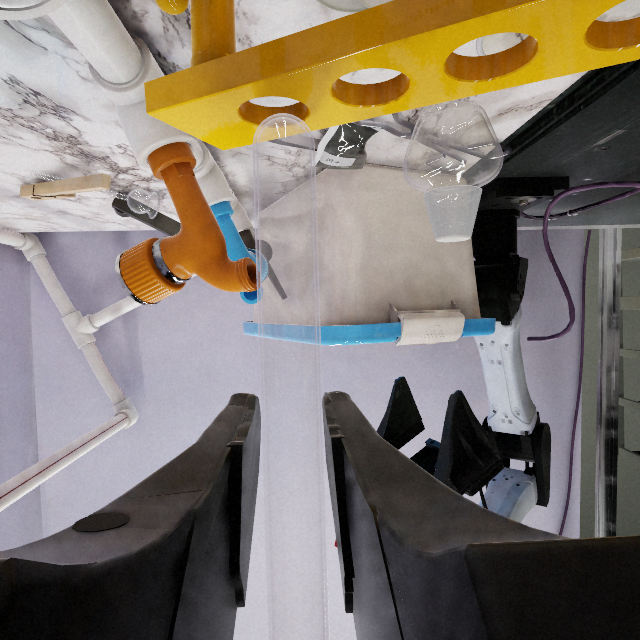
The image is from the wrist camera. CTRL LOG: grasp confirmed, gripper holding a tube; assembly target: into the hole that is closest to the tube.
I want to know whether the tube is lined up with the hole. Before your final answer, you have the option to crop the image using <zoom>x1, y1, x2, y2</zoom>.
<zoom>150, 30, 450, 330</zoom>
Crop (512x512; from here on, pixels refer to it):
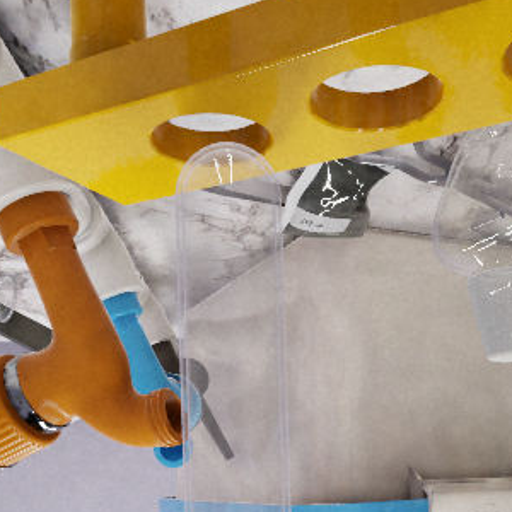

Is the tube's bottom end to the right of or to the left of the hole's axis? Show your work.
Leading end at [226, 146], hole at [211, 142]
Gap along the axis ≈ 0.9 mm
Pushed straight in, it lands at [226, 142]
Its miss has a component of 15.1 px to the right
Scale that way ≈ 5.45 px/mm
Offset = 15.1 / 5.45 = 2.8 mm
So: right

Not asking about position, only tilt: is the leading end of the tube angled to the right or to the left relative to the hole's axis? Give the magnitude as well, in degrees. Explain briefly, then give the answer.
Leading end at [226, 146]
50 mm back along its center line: [235, 418]
If it were straight, that would be at [234, 418]
The difference has a component of 0.3 px to the right
At about 5.4 px/mm, that's 0.3 / 5.4 = 0.1 mm
Its tail end leans asin(0.1 / 50) = 0° that way
So: 0°

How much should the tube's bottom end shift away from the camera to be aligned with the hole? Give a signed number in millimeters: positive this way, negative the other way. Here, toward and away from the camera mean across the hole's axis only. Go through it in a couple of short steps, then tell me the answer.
Leading end at [226, 146], hole at [211, 142]
Gap along the axis ≈ 0.9 mm
Pushed straight in, it lands at [226, 142]
Its miss has a component of 0.1 px further from the camera
Scale that way ≈ 2.34 px/mm
Offset = 0.1 / 2.34 = 0.0 mm
So: 0.0
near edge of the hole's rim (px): [210, 113]
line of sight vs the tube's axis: 66°
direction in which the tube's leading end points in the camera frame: [-0.03, -1.00, -0.01]
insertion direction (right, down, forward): [-0.03, -1.00, -0.02]
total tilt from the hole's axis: 1°
